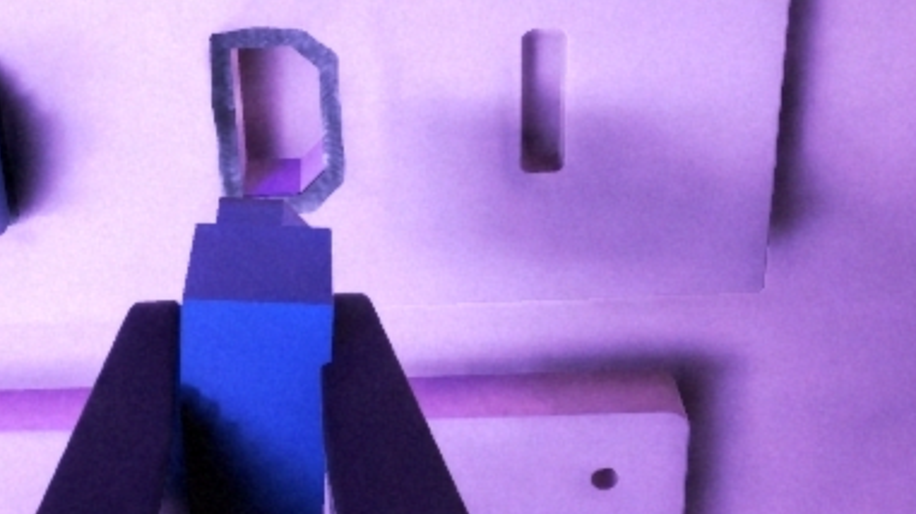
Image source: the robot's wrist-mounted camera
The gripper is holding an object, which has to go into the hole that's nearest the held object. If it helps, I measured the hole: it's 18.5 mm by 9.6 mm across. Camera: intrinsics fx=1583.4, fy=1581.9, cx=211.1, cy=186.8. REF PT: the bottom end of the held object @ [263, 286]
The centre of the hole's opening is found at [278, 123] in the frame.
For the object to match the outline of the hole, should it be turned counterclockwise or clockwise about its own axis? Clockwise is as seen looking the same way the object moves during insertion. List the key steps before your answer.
Across its leading end, its midline runs from [217, 284] to [309, 287]
Matched to the hole, that would run from [217, 288] to [309, 283]
So it's rolled about 5° clockwise
Answer: Counterclockwise
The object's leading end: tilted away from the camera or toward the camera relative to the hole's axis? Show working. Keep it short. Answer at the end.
If it were straight, the object would be seen about 31° from end-on
It's seen about 25° from end-on
Its back end leans 31 - 25 = 6° toward the camera, so its leading end points away from the camera
Answer: Away
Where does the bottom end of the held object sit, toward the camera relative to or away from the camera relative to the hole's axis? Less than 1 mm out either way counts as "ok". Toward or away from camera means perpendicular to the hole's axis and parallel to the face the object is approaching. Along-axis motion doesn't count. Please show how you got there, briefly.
Leading end at [263, 286], hole at [278, 123]
Gap along the axis ≈ 34.3 mm
Pushed straight in, it lands at [274, 125]
Its miss has a component of 2.4 px away from the camera
Scale that way ≈ 8.1 px/mm
Offset = 2.4 / 8.1 = 0.3 mm
Answer: ok
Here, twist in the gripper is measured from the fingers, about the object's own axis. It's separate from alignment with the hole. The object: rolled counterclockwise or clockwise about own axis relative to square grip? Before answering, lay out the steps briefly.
Across its leading end, its midline runs from [217, 284] to [309, 287]
Square in the fingers, that would run from [217, 288] to [309, 283]
So it's rolled about 5° clockwise
Answer: Clockwise
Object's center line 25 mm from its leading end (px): [254, 420]
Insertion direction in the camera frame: [0.07, -0.47, 0.88]
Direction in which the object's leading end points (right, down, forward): [0.06, -0.36, 0.93]
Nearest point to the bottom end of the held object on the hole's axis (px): [268, 283]
